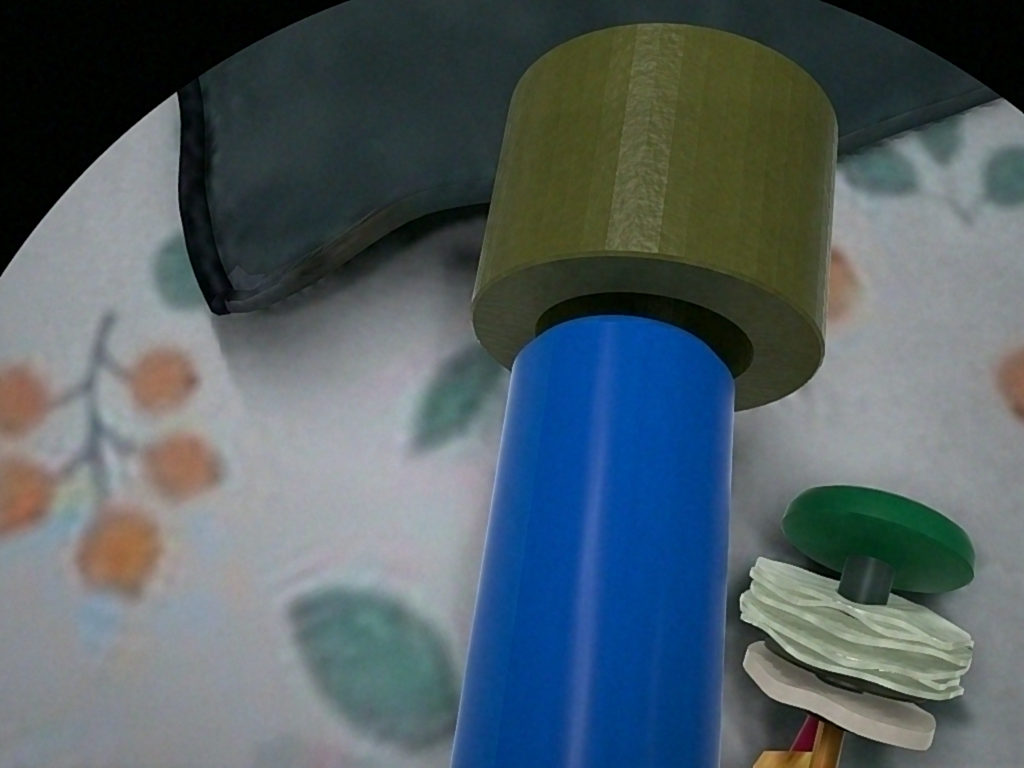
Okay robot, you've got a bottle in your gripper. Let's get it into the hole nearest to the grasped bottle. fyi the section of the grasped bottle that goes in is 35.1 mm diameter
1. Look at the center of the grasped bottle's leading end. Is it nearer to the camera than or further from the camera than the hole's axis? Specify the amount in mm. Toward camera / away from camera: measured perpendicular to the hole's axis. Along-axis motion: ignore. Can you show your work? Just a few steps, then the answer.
Leading end at (623, 370), hole at (642, 345)
Gap along the axis ≈ 6.8 mm
Pushed straight in, it lands at (628, 332)
Its miss has a component of 11.2 px nearer to the camera
Scale that way ≈ 2.75 px/mm
Offset = 11.2 / 2.75 = 4.1 mm
So: Nearer, 4.1 mm
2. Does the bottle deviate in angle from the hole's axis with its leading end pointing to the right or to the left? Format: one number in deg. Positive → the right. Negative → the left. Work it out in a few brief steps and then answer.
Leading end at (623, 370)
50 mm back along its center line: (593, 677)
If it were straight, that would be at (581, 686)
The difference has a component of 11.0 px to the right
At about 7.17 px/mm, that's 11.0 / 7.17 = 1.5 mm
Its rear end leans asin(1.5 / 50) = 2° that way, so its leading end points to the left
So: -2
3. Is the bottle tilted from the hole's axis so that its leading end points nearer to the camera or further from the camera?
Further
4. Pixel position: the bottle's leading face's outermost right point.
(728, 381)
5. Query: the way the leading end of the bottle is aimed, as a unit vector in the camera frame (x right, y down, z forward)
[0.13, -0.85, 0.51]
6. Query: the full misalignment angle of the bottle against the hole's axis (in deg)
7 degrees
